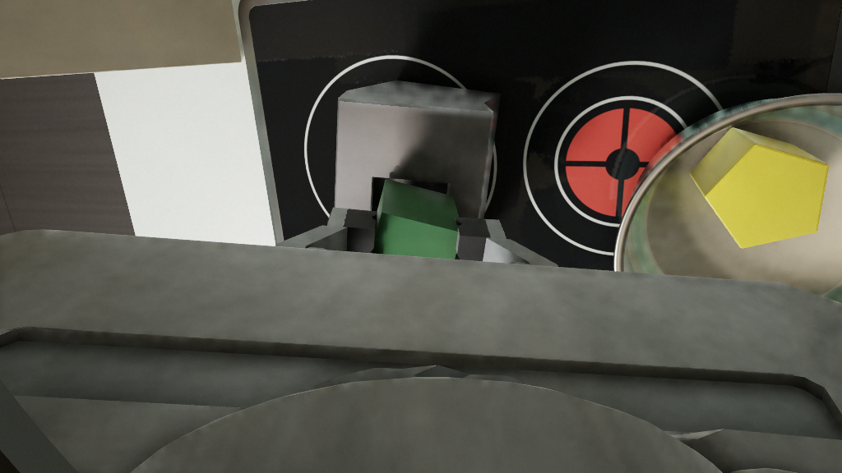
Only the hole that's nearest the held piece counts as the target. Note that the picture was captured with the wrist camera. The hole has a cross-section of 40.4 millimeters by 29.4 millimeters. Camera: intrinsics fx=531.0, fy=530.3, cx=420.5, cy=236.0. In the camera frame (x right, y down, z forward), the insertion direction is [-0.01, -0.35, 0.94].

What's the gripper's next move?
Twist the held piece 10 degrees counterclockwise, as seen from its back end. Then guide it straight in.

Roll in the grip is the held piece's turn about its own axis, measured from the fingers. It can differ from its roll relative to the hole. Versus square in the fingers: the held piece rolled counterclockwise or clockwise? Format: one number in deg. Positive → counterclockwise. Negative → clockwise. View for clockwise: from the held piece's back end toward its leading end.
-10

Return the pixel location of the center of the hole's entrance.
[407, 230]

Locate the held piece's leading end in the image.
[406, 232]

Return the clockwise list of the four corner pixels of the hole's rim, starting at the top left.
[372, 176], [450, 183], [439, 280], [366, 274]

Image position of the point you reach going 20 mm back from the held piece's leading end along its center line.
[406, 253]

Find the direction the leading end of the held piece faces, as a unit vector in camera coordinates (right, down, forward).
[-0.03, -0.38, 0.93]

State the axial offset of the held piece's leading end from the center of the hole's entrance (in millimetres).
1.1 mm

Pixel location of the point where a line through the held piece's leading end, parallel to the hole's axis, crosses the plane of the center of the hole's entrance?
[406, 231]

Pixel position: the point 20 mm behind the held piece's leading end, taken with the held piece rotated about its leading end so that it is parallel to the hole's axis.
[406, 251]
